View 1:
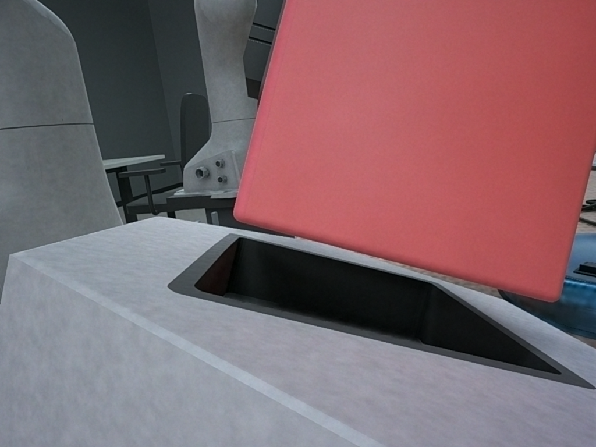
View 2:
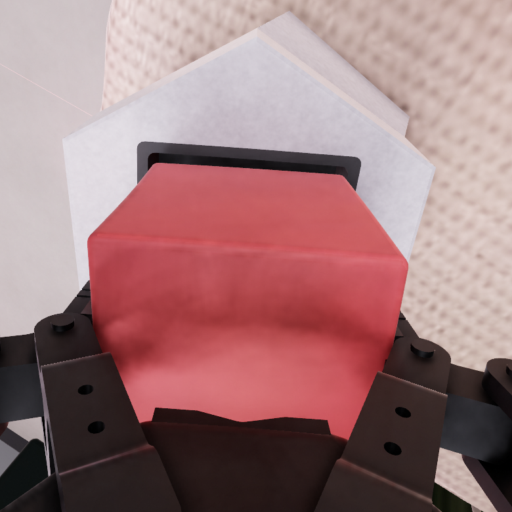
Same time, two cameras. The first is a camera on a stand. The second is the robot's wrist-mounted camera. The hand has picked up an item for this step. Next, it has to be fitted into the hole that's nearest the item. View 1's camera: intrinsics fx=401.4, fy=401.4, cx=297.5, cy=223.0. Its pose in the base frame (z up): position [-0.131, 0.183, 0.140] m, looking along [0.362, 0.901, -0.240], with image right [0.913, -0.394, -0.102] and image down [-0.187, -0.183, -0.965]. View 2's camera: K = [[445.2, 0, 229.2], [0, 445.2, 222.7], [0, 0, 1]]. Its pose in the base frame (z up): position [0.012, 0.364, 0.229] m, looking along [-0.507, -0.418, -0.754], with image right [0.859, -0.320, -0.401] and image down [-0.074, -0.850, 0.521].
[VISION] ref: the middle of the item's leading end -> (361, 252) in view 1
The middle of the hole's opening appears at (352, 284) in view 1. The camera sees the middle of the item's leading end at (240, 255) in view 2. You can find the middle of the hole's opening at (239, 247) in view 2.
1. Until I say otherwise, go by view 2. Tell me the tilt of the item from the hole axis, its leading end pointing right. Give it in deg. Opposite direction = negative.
-1
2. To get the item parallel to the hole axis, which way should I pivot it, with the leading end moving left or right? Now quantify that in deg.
1 degree right
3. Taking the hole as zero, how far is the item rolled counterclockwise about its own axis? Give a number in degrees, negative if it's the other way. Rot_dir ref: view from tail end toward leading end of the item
0
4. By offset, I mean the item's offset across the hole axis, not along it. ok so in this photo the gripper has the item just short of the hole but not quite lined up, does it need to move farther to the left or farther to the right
farther to the left
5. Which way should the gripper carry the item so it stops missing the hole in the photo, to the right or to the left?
It should carry it to the left.
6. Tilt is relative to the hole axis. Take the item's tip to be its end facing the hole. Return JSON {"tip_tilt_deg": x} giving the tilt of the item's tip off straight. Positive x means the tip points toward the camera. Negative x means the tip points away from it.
{"tip_tilt_deg": -6}
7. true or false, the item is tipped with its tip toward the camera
false
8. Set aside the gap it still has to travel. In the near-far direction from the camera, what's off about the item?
It's too near the camera.
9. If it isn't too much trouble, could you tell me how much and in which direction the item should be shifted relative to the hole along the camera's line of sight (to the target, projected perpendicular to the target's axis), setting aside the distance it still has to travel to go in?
1.8 mm away from the camera
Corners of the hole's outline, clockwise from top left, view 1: (237, 235), (431, 282), (570, 378), (189, 289)
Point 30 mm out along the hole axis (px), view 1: (379, 182)
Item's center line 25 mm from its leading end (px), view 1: (382, 169)
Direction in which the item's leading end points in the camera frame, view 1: [-0.25, 0.97, -0.02]
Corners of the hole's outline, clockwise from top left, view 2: (145, 151), (349, 166), (318, 326), (150, 312)
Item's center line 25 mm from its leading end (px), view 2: (240, 286)
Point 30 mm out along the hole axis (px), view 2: (236, 289)
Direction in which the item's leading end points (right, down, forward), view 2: [0.04, -0.36, 0.93]
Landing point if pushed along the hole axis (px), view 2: (241, 243)
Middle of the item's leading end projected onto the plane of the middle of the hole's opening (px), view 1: (353, 283)
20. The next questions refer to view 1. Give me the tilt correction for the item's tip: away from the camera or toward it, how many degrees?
Away from the camera, 6°
